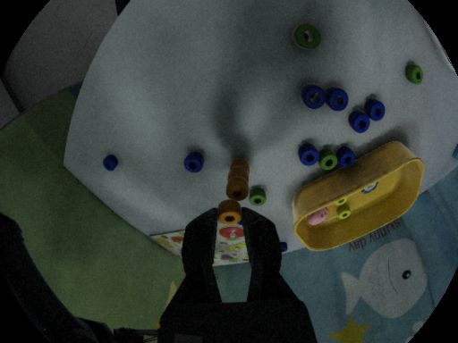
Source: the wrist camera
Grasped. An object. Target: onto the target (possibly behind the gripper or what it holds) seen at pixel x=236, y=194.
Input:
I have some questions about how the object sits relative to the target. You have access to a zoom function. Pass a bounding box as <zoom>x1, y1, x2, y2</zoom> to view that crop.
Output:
<zoom>180, 150, 280, 250</zoom>
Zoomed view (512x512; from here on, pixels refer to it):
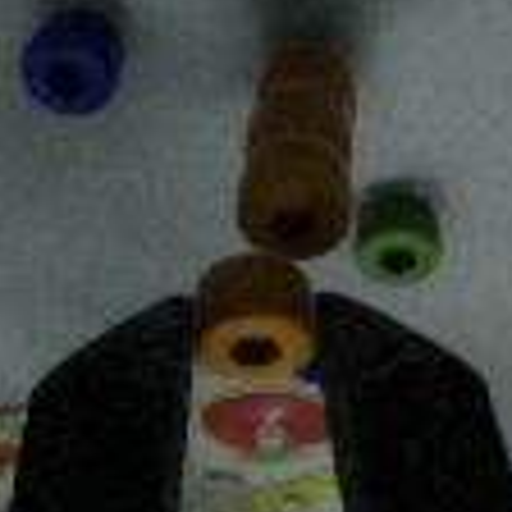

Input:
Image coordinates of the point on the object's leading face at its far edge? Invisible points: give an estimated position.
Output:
(250, 319)

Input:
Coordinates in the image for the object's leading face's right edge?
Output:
(309, 286)

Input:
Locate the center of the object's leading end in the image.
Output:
(253, 285)

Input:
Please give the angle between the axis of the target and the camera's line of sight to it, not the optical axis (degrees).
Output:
47°

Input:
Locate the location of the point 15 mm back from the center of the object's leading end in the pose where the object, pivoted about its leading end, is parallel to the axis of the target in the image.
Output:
(246, 337)

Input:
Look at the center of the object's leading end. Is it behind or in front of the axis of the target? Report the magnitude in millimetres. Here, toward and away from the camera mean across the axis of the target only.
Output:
Behind, 9.3 mm

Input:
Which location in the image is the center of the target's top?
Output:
(291, 227)

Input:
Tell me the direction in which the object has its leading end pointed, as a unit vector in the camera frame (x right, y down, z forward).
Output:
[-0.03, -0.63, 0.77]

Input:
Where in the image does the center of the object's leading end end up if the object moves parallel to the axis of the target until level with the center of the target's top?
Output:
(257, 249)
